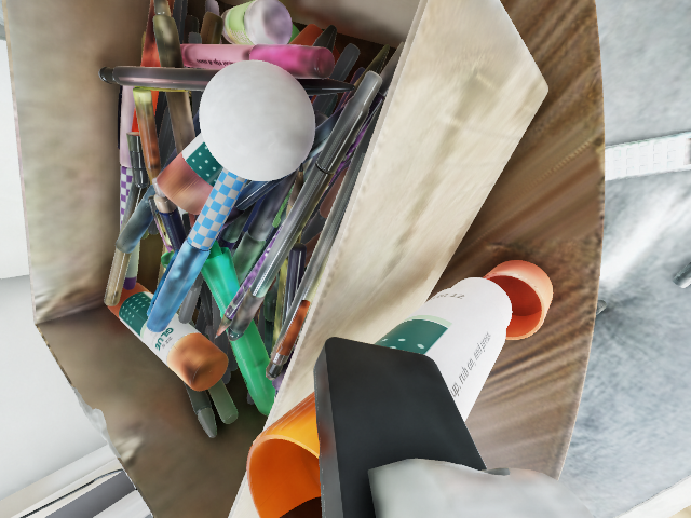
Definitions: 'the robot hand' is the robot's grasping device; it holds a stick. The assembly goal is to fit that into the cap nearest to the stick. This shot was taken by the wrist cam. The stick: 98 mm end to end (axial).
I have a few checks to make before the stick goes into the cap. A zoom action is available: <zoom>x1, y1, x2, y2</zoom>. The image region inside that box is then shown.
<zoom>420, 250, 590, 420</zoom>
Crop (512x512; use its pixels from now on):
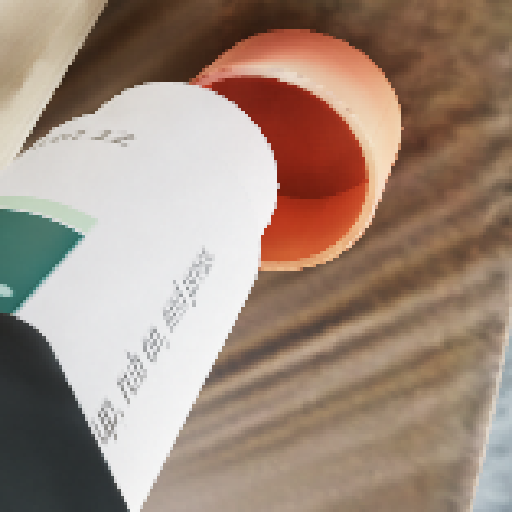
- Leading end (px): [174, 173]
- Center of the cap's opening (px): [257, 169]
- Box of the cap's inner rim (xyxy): [159, 76, 368, 260]
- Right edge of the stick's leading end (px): [277, 194]
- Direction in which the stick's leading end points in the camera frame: [0.57, -0.20, 0.80]
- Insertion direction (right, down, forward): [0.59, -0.20, 0.78]
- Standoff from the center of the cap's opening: 6.1 mm
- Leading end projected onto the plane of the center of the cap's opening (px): [188, 158]
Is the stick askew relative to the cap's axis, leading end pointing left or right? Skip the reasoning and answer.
Left
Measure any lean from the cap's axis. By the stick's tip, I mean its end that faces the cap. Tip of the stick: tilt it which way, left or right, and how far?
2° to the right
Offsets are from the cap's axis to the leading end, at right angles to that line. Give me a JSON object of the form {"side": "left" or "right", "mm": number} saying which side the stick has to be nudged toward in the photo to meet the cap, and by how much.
{"side": "right", "mm": 8.3}
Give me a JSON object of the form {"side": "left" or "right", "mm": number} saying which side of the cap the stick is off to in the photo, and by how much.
{"side": "left", "mm": 8.3}
